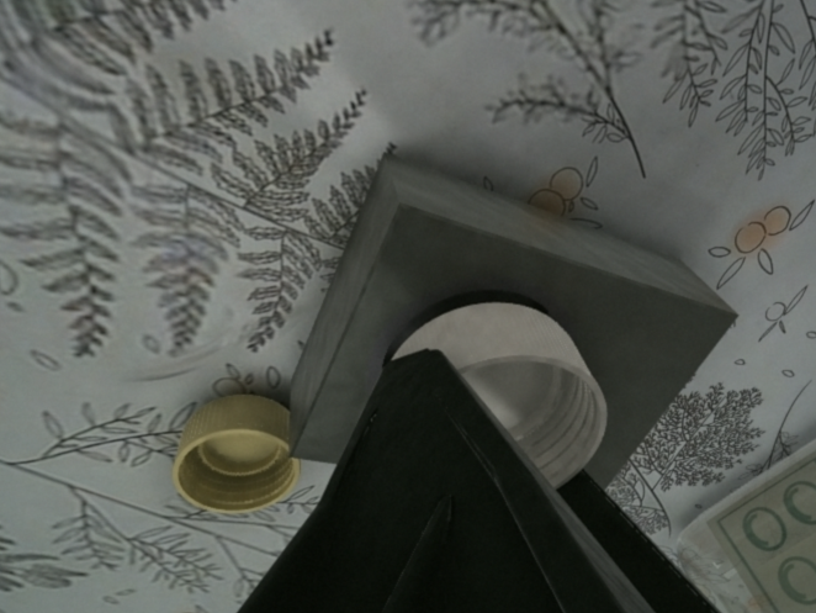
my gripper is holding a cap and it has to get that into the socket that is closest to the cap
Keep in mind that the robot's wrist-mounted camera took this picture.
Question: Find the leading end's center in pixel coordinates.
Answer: (479, 379)
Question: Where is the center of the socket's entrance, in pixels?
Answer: (475, 368)
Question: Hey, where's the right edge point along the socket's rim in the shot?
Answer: (562, 336)
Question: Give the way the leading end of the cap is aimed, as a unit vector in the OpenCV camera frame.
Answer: [-0.18, -0.53, 0.83]
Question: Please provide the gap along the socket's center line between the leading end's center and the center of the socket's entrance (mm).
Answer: 9
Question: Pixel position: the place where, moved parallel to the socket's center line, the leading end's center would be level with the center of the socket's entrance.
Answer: (470, 352)
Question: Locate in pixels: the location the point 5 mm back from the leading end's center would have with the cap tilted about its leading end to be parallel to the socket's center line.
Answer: (486, 396)
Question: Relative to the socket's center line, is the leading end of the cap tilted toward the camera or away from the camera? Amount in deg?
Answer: 0.6° toward
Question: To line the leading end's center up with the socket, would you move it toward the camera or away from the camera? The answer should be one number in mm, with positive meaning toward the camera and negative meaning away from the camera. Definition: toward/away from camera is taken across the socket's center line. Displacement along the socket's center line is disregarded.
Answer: -5
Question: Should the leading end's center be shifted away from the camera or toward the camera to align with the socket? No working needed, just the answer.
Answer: away
